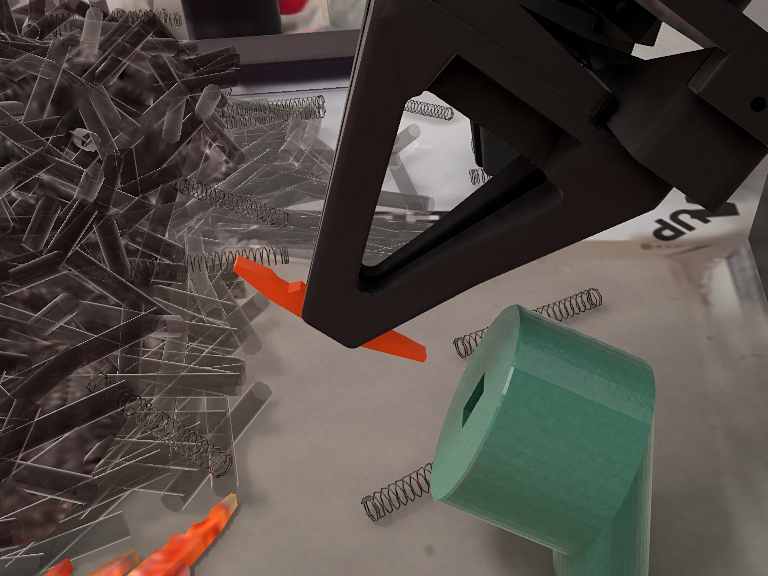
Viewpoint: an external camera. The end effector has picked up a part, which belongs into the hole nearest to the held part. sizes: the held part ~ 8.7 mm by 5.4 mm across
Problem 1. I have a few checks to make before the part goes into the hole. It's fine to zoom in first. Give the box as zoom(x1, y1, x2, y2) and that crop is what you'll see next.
zoom(370, 270, 560, 460)
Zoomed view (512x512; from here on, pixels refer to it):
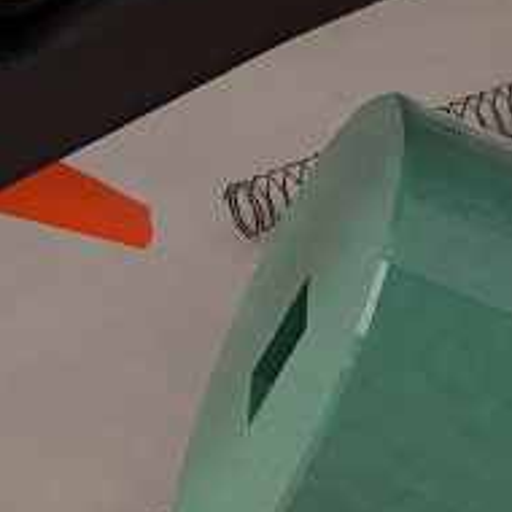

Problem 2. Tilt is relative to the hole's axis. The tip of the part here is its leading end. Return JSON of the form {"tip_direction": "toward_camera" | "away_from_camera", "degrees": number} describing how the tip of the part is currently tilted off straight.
{"tip_direction": "away_from_camera", "degrees": 7.6}

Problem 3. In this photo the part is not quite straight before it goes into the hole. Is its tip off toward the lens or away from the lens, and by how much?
Away from the lens, 7.6°

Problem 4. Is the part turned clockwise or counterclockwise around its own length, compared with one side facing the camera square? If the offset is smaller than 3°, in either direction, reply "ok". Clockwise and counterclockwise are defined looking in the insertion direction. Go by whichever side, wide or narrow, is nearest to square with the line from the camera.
clockwise

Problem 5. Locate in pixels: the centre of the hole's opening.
(278, 351)

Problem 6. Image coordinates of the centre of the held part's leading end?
(146, 230)

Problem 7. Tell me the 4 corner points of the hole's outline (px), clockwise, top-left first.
(309, 273), (306, 328), (247, 430), (251, 373)

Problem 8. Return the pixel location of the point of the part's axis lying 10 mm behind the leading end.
(44, 178)

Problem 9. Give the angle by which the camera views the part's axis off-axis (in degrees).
73.8°

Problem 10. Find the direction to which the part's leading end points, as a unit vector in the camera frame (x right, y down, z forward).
[0.87, 0.45, 0.22]

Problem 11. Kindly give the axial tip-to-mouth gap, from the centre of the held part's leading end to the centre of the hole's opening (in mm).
14.3 mm

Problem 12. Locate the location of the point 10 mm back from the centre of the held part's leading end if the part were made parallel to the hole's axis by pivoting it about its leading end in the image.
(39, 184)

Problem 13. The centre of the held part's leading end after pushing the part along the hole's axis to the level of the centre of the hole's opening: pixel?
(298, 294)
